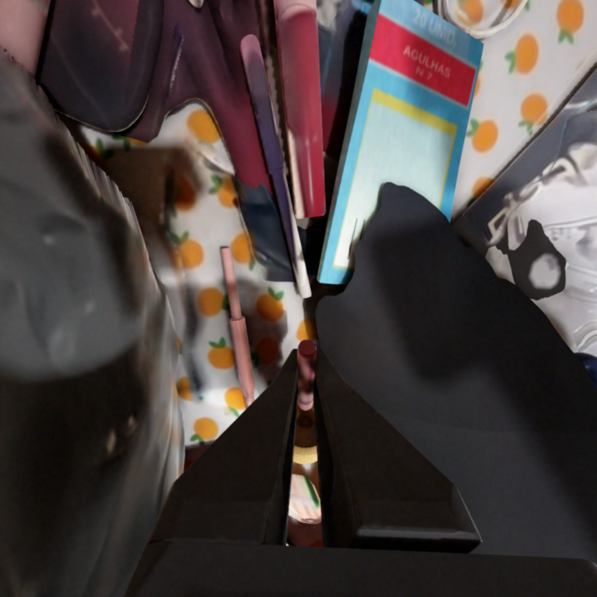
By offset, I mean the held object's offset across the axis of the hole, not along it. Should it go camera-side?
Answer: Yes.

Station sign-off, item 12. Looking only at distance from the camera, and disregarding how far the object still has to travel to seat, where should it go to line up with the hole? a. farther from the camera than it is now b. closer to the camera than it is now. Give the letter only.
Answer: b
